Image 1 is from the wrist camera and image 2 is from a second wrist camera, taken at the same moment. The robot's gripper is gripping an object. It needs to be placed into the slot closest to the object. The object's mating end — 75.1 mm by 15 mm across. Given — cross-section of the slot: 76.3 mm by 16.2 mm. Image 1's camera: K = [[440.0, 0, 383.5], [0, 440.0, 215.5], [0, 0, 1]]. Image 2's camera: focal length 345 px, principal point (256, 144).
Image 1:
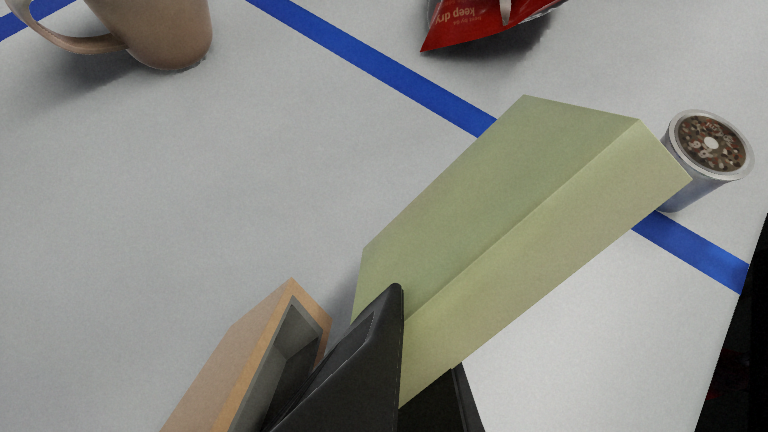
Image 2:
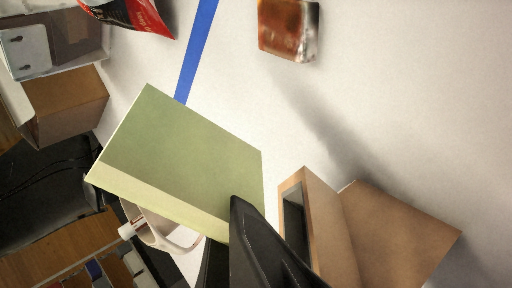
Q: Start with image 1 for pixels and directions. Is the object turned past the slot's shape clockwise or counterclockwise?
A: counterclockwise

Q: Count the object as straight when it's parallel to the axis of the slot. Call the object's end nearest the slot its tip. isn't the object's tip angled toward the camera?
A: no

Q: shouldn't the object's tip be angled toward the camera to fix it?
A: yes

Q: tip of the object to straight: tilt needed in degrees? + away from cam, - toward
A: -4°

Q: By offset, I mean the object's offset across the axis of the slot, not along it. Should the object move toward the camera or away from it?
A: toward

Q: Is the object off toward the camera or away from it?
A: away

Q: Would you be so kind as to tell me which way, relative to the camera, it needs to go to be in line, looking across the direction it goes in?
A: Toward the camera

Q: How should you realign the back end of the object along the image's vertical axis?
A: Tilt it down

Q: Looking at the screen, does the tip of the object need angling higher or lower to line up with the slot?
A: Higher
